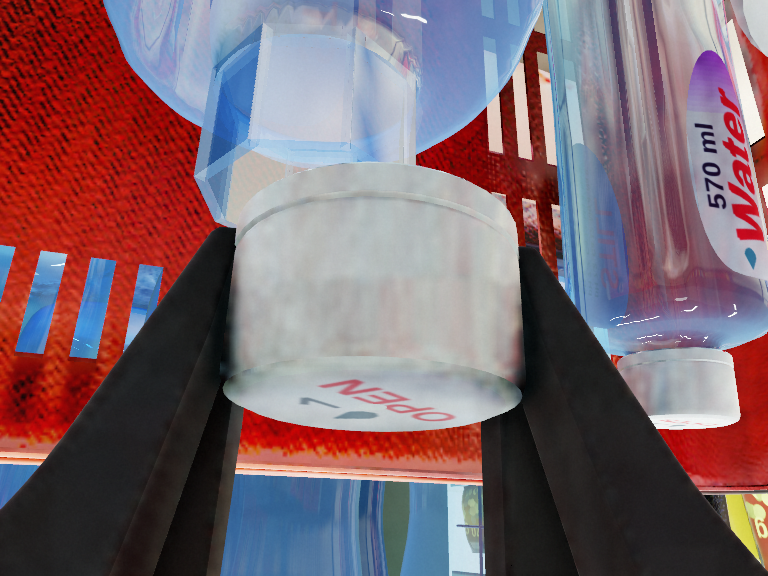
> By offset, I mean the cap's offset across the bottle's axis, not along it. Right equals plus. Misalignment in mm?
8.3 mm
